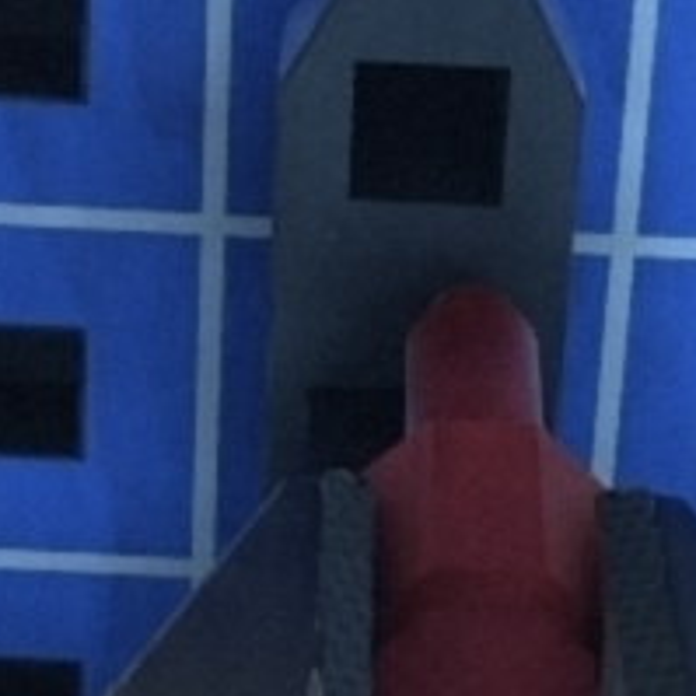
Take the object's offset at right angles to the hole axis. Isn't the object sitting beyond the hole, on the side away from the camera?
Yes

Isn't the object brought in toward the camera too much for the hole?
No

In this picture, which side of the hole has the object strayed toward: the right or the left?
It has strayed toward the right.

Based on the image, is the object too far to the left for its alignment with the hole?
No

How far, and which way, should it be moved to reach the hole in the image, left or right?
2 mm left

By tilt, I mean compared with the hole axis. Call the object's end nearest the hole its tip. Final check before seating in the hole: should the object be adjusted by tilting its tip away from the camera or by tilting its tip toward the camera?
It should be adjusted by tilting its tip 4° away from the camera.

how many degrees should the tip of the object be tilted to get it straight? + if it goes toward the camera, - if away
-4°
